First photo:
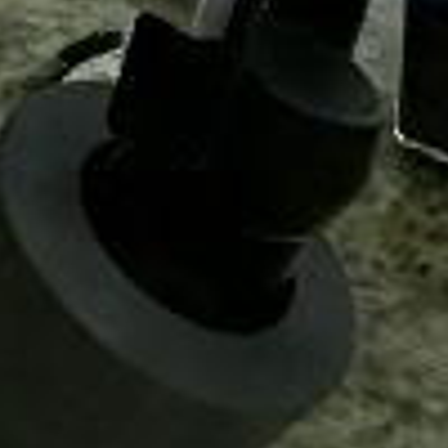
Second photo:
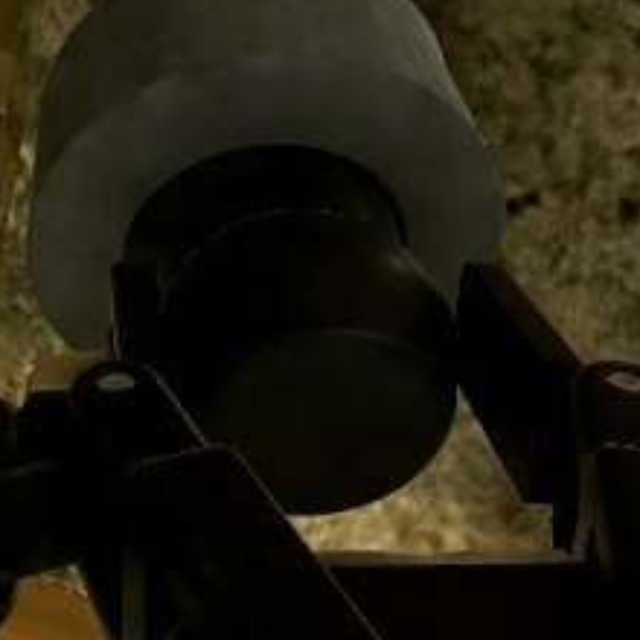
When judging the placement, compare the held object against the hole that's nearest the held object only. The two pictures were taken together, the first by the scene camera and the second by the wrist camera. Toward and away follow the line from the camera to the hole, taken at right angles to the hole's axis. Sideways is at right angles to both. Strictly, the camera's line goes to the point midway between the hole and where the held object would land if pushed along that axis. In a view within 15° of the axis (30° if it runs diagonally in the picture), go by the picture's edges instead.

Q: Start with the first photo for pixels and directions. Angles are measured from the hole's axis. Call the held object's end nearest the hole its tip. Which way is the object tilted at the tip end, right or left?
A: Right

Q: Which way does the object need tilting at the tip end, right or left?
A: Left

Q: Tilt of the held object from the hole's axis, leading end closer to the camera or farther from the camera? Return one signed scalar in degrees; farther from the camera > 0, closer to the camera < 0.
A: -1

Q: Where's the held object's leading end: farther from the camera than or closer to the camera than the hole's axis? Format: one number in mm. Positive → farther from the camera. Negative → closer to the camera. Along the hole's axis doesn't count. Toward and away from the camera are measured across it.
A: 2.5

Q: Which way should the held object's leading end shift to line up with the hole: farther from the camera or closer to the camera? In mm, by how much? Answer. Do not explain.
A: closer, 2.5 mm
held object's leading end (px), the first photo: (202, 213)
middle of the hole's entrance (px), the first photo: (191, 229)
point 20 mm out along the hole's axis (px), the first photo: (243, 168)
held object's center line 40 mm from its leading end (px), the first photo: (294, 69)
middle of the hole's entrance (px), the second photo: (263, 259)
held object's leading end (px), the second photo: (278, 267)
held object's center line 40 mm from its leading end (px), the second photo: (315, 418)
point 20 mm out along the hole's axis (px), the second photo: (277, 333)
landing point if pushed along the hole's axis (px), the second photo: (276, 255)
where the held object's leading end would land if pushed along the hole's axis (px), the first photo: (193, 223)

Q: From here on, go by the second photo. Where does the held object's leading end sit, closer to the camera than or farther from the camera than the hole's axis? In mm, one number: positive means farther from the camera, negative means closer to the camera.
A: -0.4

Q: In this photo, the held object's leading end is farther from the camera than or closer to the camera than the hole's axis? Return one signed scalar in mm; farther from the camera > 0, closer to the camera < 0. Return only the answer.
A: -0.4
